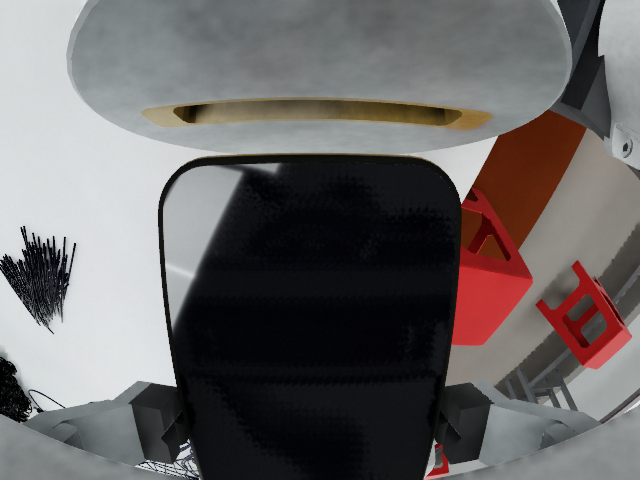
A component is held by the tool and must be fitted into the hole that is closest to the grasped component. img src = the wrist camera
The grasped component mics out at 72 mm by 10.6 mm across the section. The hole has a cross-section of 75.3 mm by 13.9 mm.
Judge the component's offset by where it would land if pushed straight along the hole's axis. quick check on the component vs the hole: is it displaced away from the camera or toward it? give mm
toward the camera, 5.9 mm

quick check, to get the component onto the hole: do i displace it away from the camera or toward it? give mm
away from the camera, 5.9 mm

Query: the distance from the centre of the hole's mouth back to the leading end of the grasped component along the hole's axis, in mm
13.2 mm

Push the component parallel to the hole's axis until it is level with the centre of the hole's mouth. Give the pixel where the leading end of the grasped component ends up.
(309, 101)

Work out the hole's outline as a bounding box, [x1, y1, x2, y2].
[167, 108, 467, 126]

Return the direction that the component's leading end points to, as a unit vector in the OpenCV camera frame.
[0.00, -0.99, -0.11]

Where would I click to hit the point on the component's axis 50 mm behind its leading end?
(309, 360)

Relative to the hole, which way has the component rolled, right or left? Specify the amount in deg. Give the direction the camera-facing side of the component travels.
left, 1°

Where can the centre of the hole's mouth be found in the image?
(319, 110)

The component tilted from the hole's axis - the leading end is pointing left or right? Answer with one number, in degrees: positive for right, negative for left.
0

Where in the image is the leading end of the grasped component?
(309, 154)

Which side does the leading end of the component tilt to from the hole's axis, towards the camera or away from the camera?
towards

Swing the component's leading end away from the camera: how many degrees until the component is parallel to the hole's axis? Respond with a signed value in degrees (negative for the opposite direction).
4
